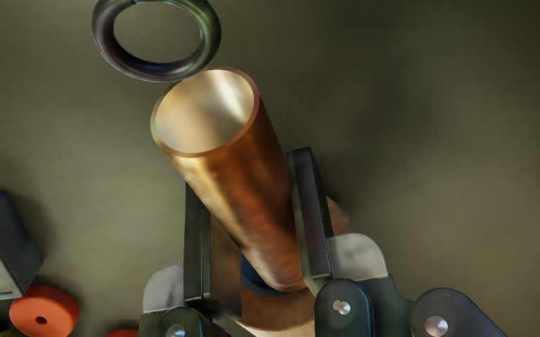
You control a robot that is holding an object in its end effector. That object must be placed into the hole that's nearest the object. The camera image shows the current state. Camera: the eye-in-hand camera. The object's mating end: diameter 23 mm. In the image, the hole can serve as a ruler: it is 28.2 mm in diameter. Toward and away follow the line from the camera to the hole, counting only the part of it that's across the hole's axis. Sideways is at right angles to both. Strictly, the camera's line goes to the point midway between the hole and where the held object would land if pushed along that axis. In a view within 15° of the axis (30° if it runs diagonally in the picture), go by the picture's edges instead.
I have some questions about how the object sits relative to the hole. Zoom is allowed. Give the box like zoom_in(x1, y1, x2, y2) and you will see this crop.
zoom_in(190, 87, 440, 337)
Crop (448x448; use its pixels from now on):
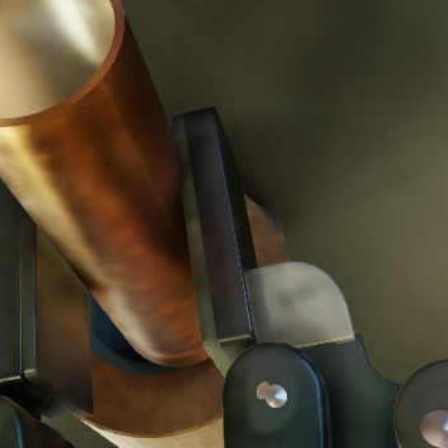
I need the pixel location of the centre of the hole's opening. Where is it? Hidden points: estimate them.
x=152, y=291
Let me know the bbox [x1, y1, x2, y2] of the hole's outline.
[83, 226, 222, 362]
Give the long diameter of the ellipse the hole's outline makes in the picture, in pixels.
142
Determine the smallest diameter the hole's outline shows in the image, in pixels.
133
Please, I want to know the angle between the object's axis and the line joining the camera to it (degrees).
24.1
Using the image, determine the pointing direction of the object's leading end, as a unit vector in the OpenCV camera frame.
[0.24, 0.51, 0.82]
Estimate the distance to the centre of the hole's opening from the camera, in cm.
17.4 cm
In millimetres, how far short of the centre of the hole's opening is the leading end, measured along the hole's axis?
4.7 mm
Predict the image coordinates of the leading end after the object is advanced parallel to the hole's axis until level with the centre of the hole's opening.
x=182, y=314
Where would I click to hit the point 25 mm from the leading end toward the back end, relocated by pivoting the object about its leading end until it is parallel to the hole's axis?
x=153, y=262
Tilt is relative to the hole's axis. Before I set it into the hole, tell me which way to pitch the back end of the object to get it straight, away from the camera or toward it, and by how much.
Toward the camera by 4.3°
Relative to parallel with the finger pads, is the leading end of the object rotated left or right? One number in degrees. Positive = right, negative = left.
-1.1
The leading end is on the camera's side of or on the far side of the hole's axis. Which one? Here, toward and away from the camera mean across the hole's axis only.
Camera's side
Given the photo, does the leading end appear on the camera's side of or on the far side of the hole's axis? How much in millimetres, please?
7.3 mm to the camera's side
